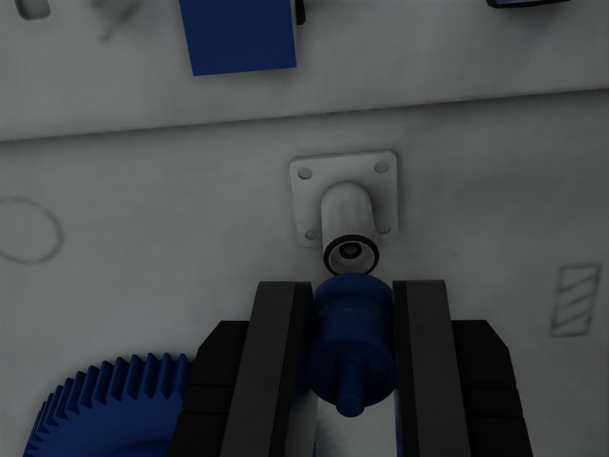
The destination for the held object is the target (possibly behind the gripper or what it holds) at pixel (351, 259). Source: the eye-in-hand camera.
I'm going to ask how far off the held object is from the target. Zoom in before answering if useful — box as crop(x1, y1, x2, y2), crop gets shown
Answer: crop(190, 117, 530, 457)
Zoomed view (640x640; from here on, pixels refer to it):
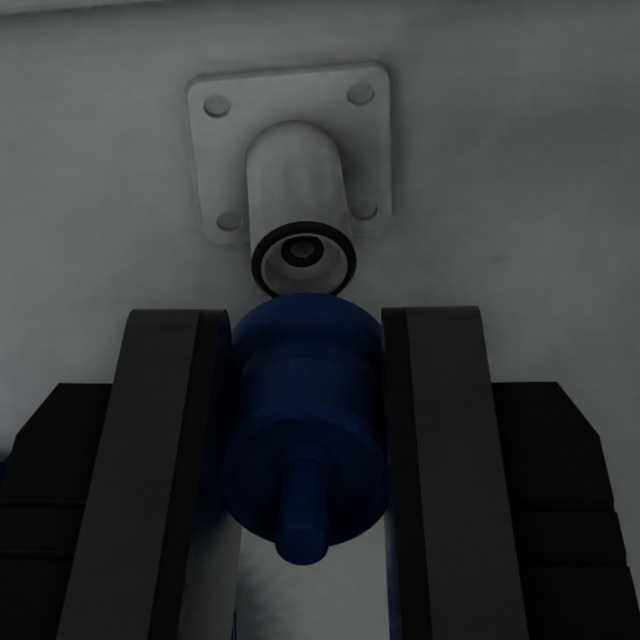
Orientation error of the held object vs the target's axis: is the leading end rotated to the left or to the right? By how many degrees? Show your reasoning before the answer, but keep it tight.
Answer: Leading end at (309, 364)
20 mm back along its center line: (302, 531)
If it were straight, that would be at (329, 569)
The difference has a component of 23.1 px to the left
At about 15.17 px/mm, that's 23.1 / 15.17 = 1.5 mm
Its back end leans asin(1.5 / 20) = 4° that way, so its leading end points to the right
Answer: 4° right
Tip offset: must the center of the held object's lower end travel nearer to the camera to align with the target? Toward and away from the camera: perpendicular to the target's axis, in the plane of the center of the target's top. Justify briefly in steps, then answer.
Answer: Leading end at (309, 364), target at (304, 267)
Gap along the axis ≈ 5.1 mm
Pushed straight on, it lands at (305, 322)
Its miss has a component of 54.4 px further from the camera
Scale that way ≈ 9.55 px/mm
Offset = 54.4 / 9.55 = 5.7 mm
Answer: yes
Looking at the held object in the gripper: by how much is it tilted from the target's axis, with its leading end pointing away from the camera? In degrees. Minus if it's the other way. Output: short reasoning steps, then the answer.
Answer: If it were straight, the held object would be seen about 43° from end-on
It's seen about 33° from end-on
Its back end leans 43 - 33 = 10° nearer to the camera, so its leading end points further from the camera
Answer: 10
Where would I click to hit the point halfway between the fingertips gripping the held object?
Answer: (307, 467)
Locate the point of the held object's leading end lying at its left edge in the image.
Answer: (223, 369)
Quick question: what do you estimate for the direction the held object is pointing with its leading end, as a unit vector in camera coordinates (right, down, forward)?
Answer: [0.09, -0.44, 0.89]
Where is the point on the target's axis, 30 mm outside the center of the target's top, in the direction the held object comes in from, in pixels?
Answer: (336, 573)
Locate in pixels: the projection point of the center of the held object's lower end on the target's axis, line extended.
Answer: (308, 309)
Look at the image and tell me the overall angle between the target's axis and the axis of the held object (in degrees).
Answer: 11
